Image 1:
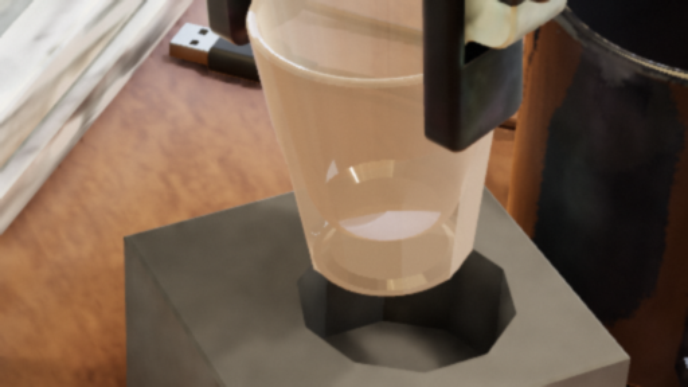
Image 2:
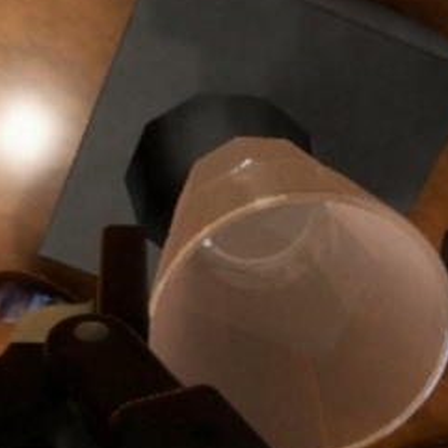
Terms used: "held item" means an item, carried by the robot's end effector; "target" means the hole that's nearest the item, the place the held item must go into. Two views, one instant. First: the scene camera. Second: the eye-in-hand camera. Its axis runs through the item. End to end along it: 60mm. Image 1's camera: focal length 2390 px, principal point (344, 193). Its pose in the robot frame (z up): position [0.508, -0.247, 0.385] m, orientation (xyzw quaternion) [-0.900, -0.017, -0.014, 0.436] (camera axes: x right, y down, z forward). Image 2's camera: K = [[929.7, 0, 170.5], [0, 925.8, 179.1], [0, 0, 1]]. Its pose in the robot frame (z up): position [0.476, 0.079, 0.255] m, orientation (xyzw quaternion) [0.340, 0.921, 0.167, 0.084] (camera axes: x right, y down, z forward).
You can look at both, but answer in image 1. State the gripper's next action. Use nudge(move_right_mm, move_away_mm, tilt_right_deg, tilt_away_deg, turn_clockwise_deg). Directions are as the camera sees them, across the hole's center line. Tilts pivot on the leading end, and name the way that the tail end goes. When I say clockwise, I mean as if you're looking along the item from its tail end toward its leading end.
nudge(4.3, -5.5, 5, -3, 0)
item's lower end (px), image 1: (389, 248)
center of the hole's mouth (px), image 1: (406, 297)
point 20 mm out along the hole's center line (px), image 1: (411, 225)
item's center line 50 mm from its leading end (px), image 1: (381, 51)
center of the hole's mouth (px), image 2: (223, 185)
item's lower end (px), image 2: (253, 206)
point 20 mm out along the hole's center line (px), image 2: (225, 219)
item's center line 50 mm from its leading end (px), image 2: (291, 309)
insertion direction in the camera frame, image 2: [0.04, -0.37, 0.93]
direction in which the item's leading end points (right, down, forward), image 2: [-0.05, -0.35, 0.94]
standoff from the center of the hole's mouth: 9 mm
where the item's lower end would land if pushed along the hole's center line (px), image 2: (252, 192)
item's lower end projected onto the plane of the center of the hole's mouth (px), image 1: (387, 279)
